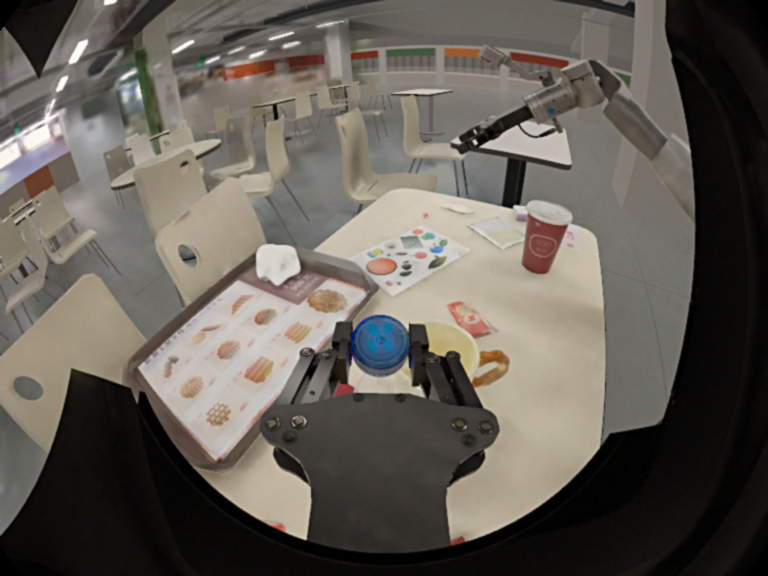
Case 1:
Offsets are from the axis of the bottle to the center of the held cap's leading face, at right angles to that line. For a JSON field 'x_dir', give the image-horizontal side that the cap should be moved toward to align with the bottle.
right
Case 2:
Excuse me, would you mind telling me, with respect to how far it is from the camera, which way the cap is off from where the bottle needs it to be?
Too far from the camera
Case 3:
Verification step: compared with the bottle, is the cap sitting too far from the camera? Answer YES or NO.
YES
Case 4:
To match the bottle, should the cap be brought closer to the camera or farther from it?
Closer
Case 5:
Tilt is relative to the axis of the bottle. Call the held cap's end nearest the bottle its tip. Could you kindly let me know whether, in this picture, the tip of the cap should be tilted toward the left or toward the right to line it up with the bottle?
The tip should be tilted toward the right.
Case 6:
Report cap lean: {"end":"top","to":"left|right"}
{"end":"top","to":"right"}
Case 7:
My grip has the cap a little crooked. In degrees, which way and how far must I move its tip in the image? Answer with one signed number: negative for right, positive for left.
-3.8°
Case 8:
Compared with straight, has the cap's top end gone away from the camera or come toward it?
Toward
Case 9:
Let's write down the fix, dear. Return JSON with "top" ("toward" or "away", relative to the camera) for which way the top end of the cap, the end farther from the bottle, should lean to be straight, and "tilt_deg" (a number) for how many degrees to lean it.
{"top": "away", "tilt_deg": 19.9}
